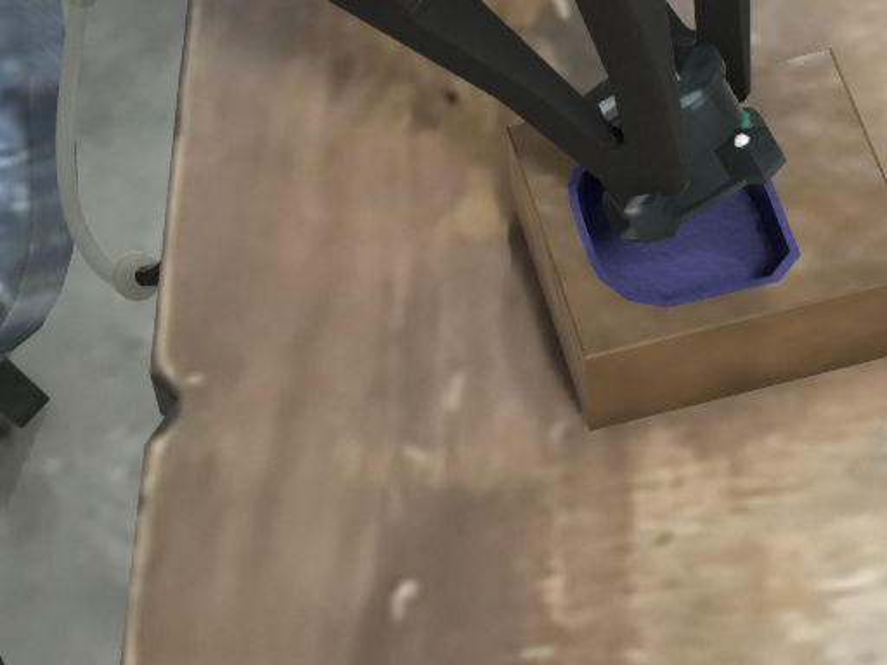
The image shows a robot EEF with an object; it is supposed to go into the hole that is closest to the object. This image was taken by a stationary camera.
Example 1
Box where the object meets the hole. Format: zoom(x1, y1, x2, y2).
zoom(460, 0, 870, 410)
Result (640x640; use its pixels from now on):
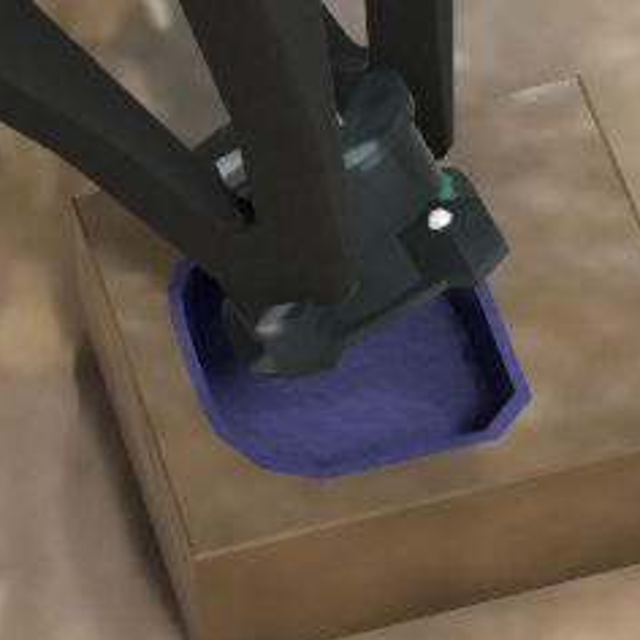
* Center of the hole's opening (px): (342, 338)
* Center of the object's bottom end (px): (361, 281)
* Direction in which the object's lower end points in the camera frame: [0.50, 0.76, 0.41]
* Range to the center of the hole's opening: 64.8 cm
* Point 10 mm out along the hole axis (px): (340, 290)
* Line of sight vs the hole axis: 38 deg
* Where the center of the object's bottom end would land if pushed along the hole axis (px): (363, 344)

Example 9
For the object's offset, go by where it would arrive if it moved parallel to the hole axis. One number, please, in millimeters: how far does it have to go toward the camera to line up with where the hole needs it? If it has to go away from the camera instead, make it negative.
-1.1 mm

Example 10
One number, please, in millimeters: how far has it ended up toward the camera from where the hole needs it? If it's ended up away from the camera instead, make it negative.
+1.1 mm

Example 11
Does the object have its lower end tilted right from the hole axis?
Yes

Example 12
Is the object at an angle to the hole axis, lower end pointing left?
No

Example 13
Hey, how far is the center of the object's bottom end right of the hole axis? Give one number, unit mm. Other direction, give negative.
2.7

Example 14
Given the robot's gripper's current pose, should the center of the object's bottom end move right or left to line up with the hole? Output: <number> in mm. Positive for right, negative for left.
-2.7

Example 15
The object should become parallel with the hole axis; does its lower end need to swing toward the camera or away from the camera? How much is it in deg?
Away, 25 deg

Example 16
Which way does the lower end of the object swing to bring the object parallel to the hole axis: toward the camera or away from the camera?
Away
